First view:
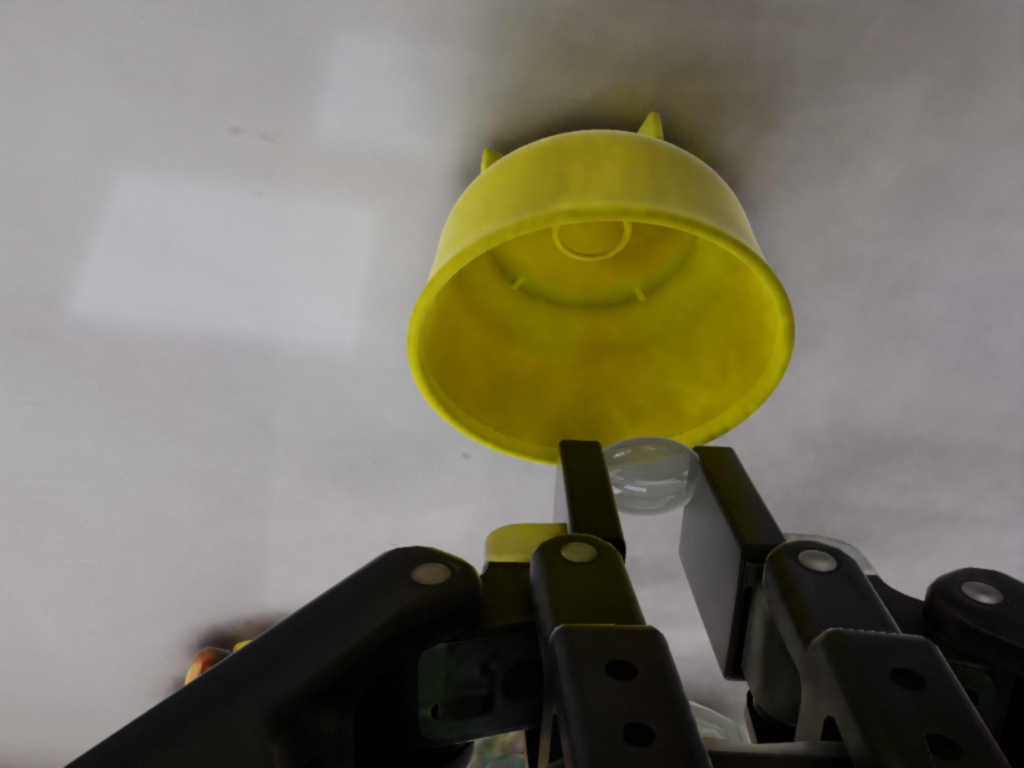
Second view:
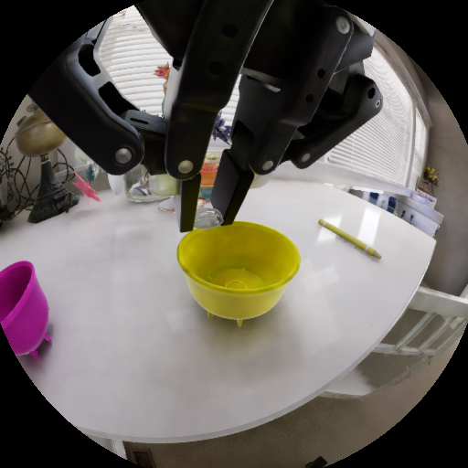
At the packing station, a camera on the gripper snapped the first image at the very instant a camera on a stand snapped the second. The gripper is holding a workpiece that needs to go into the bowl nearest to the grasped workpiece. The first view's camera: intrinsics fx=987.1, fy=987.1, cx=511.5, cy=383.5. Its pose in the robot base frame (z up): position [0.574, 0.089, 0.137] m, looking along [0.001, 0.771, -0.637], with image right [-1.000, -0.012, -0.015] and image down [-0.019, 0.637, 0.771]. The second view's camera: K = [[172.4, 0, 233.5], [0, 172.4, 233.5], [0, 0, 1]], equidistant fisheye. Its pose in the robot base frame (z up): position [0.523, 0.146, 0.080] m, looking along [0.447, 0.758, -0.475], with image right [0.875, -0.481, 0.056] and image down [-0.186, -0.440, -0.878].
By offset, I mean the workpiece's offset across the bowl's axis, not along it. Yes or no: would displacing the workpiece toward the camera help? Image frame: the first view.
Yes
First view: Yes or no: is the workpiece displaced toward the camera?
No
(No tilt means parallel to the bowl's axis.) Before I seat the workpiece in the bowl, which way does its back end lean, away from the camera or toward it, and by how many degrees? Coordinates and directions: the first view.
Away from the camera, by 3 degrees.
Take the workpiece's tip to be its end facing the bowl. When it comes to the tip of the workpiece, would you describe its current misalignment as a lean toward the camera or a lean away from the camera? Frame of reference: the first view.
Toward
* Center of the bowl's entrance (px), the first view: (598, 360)
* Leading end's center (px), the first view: (644, 460)
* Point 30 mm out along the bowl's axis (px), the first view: (607, 527)
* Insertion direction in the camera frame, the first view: [0.02, -0.77, 0.64]
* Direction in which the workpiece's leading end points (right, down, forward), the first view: [0.02, -0.81, 0.59]
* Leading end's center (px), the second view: (205, 223)
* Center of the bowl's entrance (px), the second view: (239, 245)
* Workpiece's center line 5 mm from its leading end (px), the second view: (205, 214)
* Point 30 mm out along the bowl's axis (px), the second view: (244, 182)
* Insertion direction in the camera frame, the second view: [-0.06, 0.88, 0.47]
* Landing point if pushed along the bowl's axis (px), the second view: (205, 230)
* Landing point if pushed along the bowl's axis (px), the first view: (642, 441)
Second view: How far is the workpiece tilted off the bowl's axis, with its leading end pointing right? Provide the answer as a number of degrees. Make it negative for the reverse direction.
1
